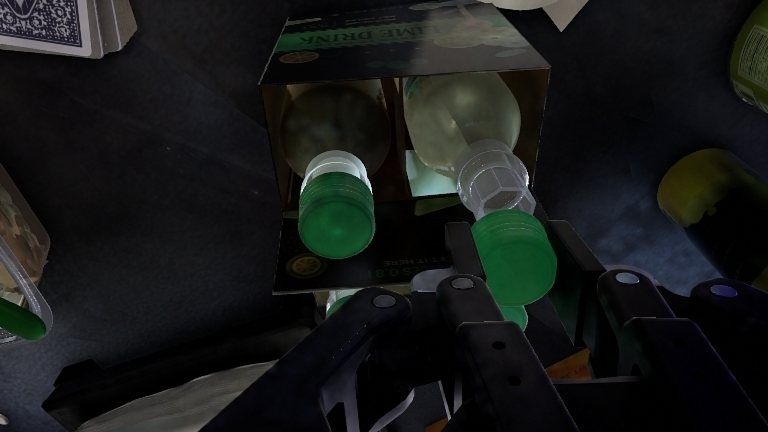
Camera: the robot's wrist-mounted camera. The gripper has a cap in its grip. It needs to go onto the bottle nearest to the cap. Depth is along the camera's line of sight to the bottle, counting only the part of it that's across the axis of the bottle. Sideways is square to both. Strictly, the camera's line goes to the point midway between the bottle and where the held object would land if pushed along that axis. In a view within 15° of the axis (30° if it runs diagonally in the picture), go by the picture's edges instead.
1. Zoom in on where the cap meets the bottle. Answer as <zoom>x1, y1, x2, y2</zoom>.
<zoom>410, 150, 570, 310</zoom>
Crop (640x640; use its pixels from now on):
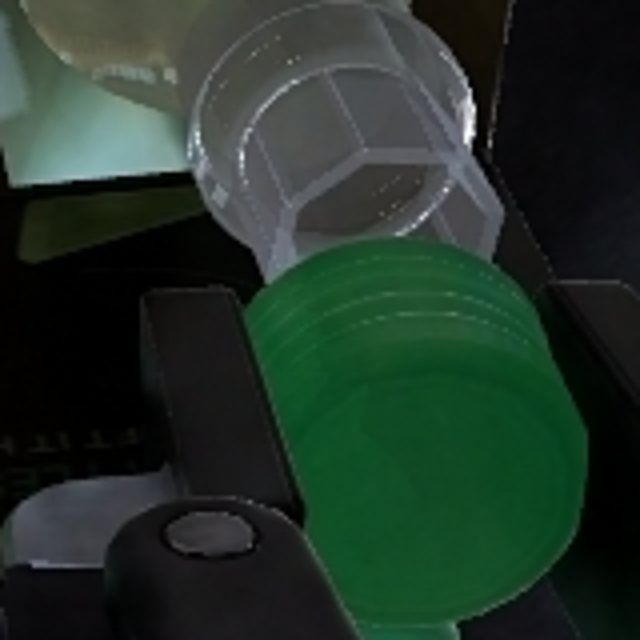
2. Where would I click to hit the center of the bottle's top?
(384, 247)
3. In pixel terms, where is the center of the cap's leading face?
(377, 368)
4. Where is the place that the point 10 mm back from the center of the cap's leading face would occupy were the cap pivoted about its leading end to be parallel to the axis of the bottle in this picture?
(412, 447)
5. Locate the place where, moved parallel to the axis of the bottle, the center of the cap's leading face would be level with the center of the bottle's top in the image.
(337, 278)
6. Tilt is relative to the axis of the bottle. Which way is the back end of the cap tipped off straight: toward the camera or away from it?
The back end is tipped toward the camera.
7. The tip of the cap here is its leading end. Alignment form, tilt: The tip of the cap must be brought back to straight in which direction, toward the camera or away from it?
The tip must be brought back 8° toward the camera.
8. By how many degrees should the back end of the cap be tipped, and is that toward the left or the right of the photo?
3°, toward the right.
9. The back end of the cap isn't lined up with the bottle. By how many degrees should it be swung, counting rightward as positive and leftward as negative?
+3°
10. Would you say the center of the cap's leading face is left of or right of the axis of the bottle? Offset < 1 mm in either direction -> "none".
Left
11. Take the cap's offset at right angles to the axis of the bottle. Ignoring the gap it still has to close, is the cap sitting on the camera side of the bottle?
No
